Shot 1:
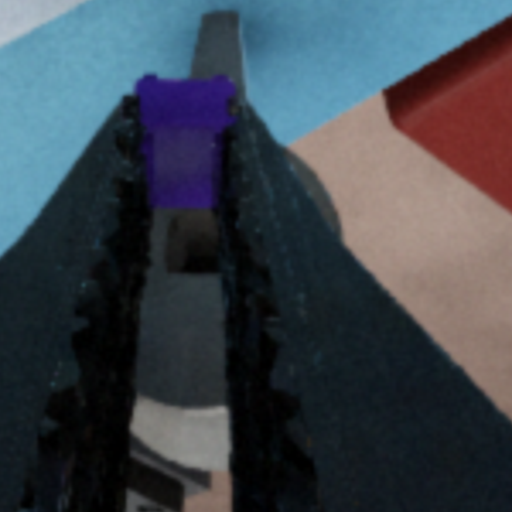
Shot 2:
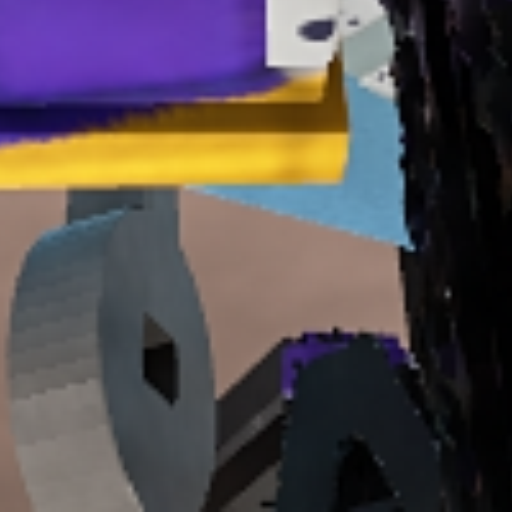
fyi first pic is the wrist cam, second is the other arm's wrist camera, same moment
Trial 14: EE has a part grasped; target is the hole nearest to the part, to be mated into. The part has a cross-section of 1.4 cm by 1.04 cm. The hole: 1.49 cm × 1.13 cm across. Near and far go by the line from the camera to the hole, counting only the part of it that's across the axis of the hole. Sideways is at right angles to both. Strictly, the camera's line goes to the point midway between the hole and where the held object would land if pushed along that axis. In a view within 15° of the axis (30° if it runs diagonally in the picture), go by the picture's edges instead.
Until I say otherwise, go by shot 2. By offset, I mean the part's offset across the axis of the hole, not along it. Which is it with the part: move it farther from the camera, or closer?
Move it farther from the camera, 1.6 mm.

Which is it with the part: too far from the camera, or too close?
Too close to the camera, 1.6 mm.

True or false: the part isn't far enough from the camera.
True

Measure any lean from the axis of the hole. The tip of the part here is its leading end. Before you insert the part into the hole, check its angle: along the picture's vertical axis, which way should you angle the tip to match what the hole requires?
Down

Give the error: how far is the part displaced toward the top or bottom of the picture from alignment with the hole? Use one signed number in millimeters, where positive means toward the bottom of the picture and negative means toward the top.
+7.1 mm

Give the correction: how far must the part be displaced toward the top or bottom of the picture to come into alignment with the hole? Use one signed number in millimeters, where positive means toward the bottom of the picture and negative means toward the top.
-7.1 mm

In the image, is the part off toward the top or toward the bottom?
Bottom
